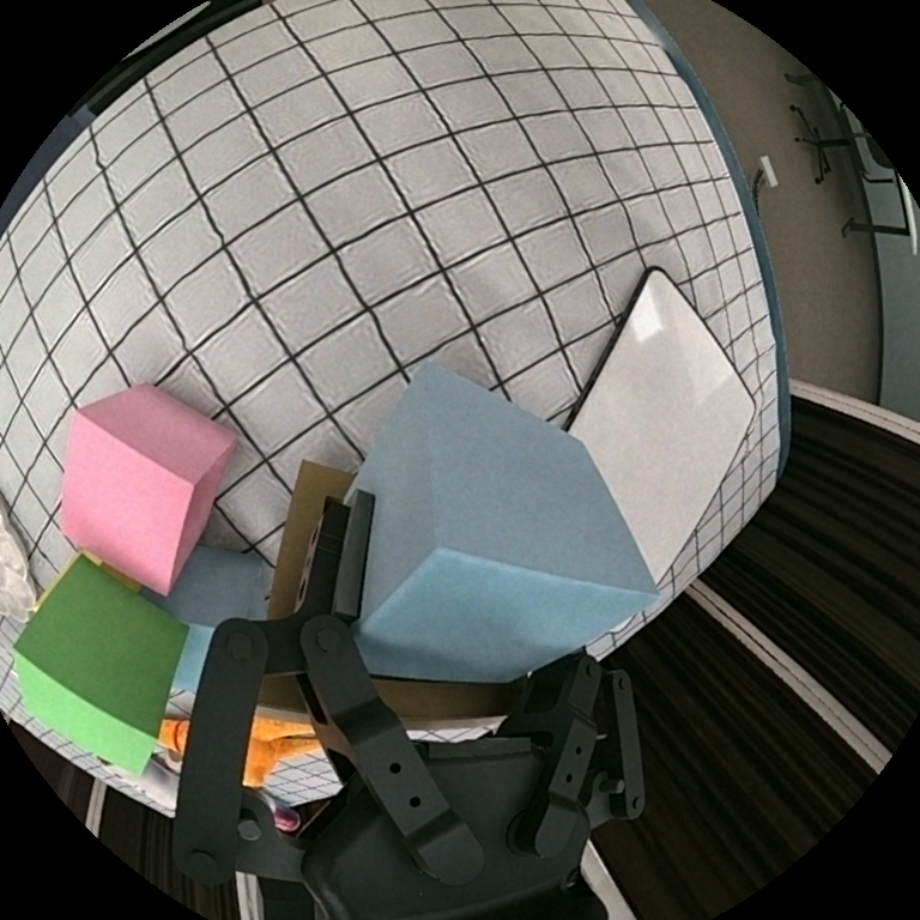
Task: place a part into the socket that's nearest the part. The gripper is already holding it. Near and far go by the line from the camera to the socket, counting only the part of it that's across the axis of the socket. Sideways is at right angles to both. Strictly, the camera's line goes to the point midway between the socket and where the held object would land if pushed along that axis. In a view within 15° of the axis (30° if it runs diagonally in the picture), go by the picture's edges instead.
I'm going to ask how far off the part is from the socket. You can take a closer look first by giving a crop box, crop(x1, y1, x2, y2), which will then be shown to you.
crop(170, 480, 570, 880)
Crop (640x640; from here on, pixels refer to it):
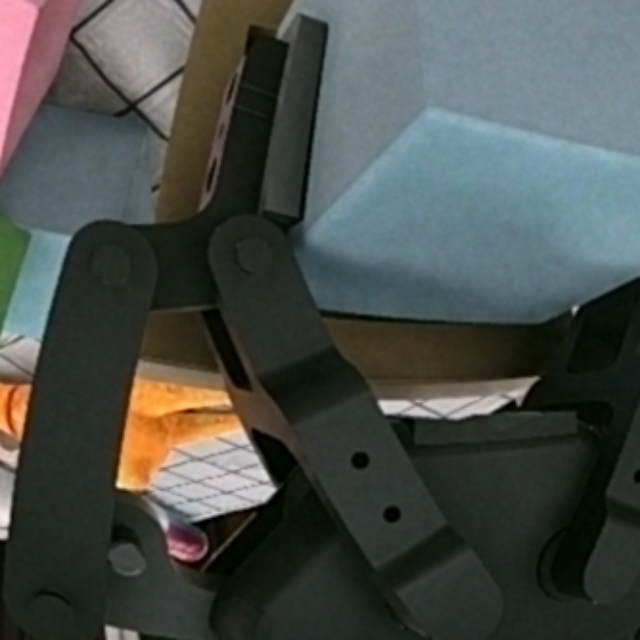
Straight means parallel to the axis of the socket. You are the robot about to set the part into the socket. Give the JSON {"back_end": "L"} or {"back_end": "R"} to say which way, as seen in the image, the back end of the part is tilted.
{"back_end": "R"}
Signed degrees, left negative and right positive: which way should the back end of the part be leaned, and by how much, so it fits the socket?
-2°
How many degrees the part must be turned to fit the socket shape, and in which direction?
2° counterclockwise
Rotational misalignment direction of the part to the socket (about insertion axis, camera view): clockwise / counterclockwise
clockwise
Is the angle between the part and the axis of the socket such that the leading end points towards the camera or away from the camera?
Towards
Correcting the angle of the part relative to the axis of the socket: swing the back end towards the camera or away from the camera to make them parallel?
Towards
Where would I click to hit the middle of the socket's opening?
(380,175)
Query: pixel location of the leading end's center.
(400,180)
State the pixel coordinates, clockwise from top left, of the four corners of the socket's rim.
(248,22), (489,83), (531,322), (213,304)
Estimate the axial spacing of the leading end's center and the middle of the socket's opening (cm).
0.5
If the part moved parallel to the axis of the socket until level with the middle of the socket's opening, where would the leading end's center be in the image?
(391,189)
